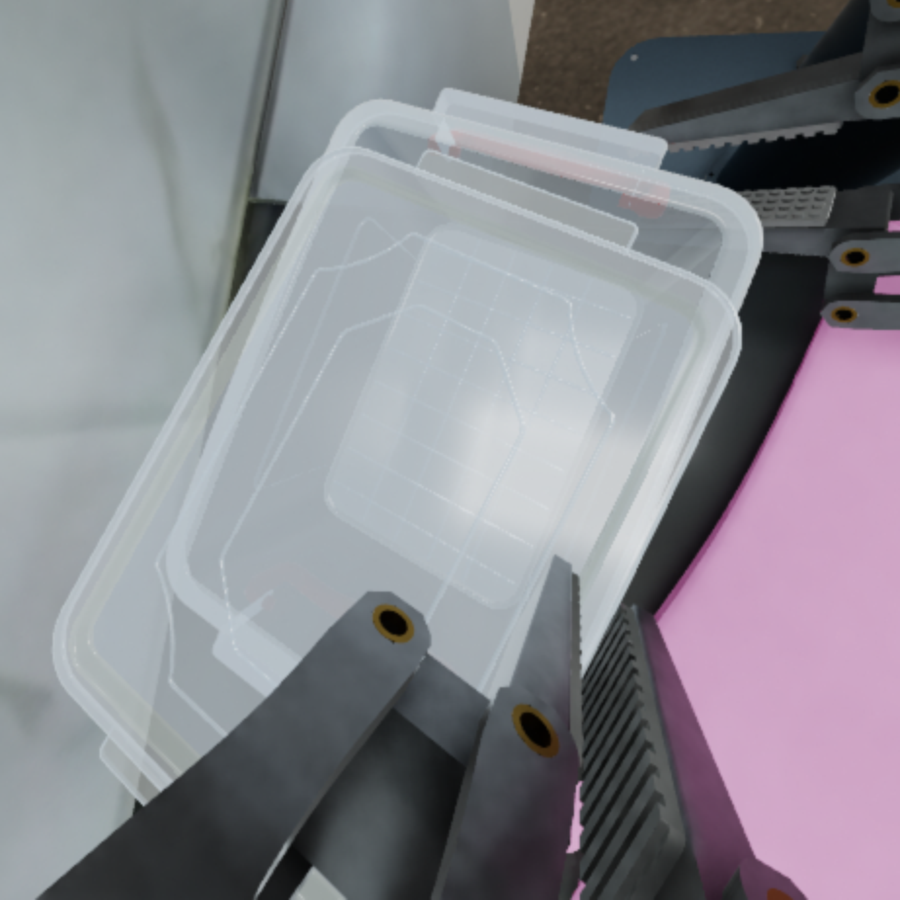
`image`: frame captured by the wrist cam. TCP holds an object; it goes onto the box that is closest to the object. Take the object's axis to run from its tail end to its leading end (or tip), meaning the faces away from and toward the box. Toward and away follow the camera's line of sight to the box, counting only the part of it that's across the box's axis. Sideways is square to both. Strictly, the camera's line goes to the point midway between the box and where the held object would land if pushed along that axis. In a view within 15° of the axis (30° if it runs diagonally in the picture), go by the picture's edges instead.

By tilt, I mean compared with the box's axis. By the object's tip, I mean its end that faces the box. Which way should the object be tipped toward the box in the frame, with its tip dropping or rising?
rising
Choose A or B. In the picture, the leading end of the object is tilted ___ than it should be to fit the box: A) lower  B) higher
A
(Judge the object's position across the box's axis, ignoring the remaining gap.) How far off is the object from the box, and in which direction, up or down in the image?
14 mm down
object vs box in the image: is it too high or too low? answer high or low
low
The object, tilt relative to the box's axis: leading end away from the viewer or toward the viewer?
away
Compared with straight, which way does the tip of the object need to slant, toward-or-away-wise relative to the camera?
Toward the camera
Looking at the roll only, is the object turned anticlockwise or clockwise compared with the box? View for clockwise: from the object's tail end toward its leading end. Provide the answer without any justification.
clockwise
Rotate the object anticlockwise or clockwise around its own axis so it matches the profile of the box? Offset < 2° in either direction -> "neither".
anticlockwise
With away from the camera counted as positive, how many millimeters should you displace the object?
-19 mm
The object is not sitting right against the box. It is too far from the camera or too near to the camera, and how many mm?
Too far from the camera, by 19 mm.
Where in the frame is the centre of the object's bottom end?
(364, 497)
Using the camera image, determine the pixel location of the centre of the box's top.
(416, 421)
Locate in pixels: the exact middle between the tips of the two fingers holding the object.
(580, 632)
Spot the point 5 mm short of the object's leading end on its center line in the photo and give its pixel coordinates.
(358, 499)
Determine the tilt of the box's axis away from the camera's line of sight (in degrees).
19°
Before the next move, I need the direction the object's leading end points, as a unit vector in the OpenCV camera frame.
[0.23, 0.18, 0.95]
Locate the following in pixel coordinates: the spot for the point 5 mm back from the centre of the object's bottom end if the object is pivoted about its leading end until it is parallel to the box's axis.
(357, 501)
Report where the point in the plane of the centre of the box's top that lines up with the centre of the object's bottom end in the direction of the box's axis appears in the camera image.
(382, 486)
